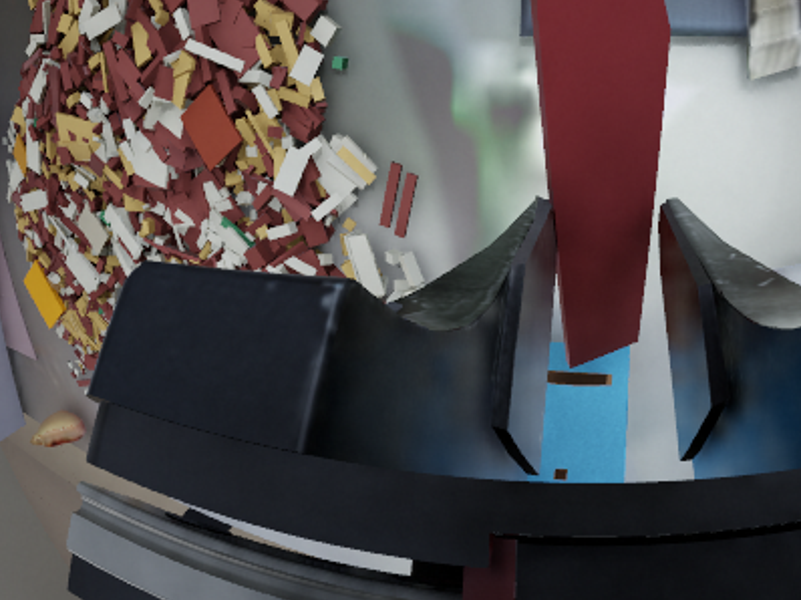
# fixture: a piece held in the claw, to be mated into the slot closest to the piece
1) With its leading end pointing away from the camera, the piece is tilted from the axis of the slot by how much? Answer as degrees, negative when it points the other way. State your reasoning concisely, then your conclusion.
If it were straight, the piece would be seen about 33° from end-on
It's seen about 26° from end-on
Its rear end leans 33 - 26 = 7° closer to the camera, so its leading end points farther from the camera
Answer: 7
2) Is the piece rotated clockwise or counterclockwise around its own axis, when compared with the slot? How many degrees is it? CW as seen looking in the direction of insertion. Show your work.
Across its leading end, its midline runs from (568, 364) to (636, 337)
Matched to the slot, that would run from (565, 349) to (639, 352)
So it's rolled about 28° counterclockwise
Answer: Counterclockwise, 28 degrees
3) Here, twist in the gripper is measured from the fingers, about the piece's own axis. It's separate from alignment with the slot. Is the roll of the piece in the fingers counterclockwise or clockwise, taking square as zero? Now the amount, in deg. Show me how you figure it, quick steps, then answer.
Across its leading end, its midline runs from (568, 364) to (636, 337)
Square in the fingers, that would run from (565, 351) to (639, 350)
So it's rolled about 24° counterclockwise
Answer: Counterclockwise, 24 degrees
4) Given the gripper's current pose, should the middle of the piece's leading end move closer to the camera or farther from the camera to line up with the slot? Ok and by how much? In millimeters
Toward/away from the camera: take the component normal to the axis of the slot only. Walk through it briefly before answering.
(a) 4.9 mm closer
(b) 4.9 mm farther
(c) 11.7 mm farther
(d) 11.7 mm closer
Leading end at (602, 351), slot at (571, 378)
Gap along the axis ≈ 27.7 mm
Pushed straight in, it lands at (602, 387)
Its miss has a component of 10.0 px closer to the camera
Scale that way ≈ 2.06 px/mm
Offset = 10.0 / 2.06 = 4.9 mm
Answer: b
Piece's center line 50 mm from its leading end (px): (602, 277)
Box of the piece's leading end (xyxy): [566, 333, 638, 369]
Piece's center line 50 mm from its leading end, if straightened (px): (603, 261)
